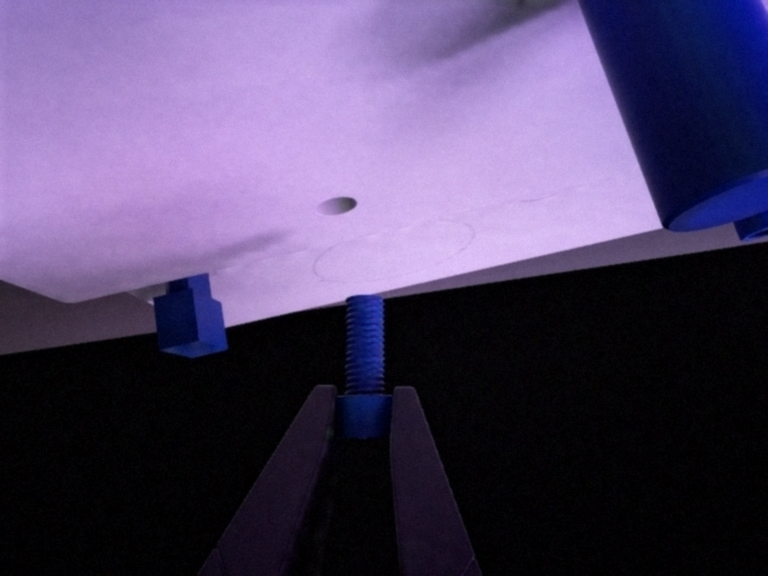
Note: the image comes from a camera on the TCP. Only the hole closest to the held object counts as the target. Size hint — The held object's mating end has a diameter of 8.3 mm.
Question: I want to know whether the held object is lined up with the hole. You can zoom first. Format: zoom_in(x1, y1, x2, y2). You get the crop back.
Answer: zoom_in(230, 160, 550, 480)
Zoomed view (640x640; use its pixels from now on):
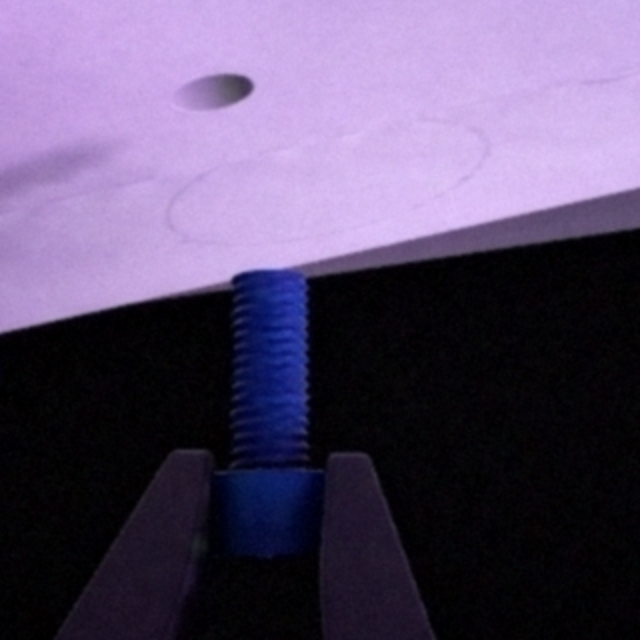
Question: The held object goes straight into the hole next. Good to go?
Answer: No. Tilt the held object's back end 11° right, pivoting on its leading end. Move the held object 2 mm left. Then push it straight in.
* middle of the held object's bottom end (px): [269, 278]
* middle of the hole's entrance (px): [212, 94]
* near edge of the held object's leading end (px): [267, 268]
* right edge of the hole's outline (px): [253, 86]
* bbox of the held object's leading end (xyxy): [230, 268, 307, 287]
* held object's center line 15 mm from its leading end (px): [271, 421]
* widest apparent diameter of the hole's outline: 82 px
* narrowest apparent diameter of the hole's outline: 33 px
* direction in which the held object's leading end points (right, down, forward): [-0.02, -0.97, 0.26]
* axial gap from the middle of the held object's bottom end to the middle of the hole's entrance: 22 mm
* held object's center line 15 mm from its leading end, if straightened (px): [299, 418]
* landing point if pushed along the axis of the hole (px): [229, 92]
